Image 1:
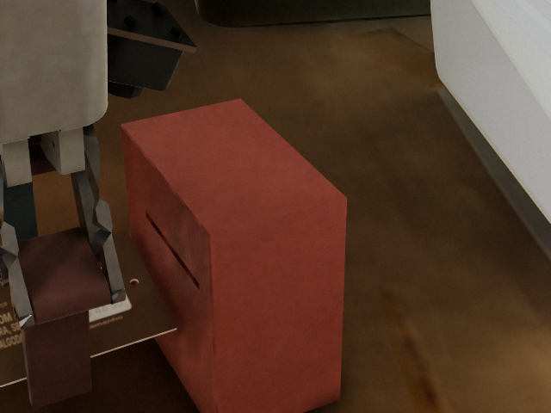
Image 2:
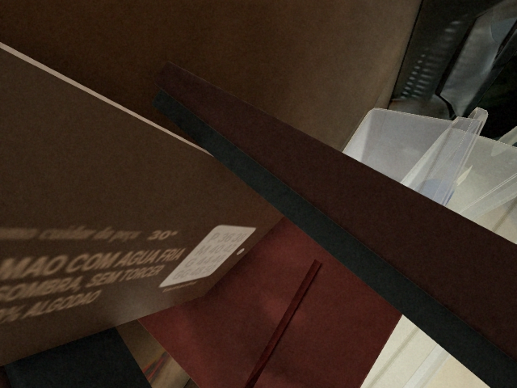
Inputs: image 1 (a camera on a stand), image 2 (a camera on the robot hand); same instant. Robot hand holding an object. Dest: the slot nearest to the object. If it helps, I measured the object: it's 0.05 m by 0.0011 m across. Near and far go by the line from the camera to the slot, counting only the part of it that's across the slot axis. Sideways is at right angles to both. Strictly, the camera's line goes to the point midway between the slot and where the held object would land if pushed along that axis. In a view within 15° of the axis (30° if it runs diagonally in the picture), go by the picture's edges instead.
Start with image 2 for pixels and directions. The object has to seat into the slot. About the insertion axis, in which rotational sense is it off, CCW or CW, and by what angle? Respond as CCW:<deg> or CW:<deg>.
CW:17
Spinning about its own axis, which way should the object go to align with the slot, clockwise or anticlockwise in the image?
It should go anticlockwise.
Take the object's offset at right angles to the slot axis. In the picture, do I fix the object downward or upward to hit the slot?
Fix it downward in the picture.
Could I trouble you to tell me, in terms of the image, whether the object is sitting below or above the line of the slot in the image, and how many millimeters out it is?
Above, 27.8 mm
